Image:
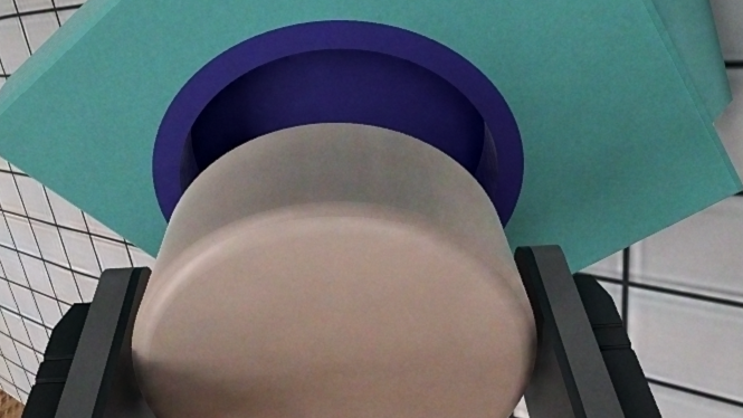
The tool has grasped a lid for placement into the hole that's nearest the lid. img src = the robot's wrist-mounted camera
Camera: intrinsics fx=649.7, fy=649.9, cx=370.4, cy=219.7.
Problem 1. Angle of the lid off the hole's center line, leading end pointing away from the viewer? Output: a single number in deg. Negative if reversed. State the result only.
7

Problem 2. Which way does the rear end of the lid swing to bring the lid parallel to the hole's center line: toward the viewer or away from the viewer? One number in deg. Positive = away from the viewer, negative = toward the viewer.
7
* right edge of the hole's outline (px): (496, 188)
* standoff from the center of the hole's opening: 22.4 mm

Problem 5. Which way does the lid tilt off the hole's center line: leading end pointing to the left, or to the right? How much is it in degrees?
0 degrees

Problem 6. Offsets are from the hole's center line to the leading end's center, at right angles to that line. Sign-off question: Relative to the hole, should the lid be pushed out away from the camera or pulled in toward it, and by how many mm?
In toward the camera, 1.1 mm
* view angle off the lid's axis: 40 degrees
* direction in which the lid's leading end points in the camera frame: [-0.05, -0.58, 0.81]
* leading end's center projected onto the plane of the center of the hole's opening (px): (335, 196)
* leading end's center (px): (336, 272)
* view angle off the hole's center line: 40 degrees

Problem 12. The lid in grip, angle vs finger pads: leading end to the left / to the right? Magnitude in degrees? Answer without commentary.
0 degrees
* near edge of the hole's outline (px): (338, 48)
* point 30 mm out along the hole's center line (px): (344, 299)
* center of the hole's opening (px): (341, 192)
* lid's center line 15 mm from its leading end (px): (337, 329)
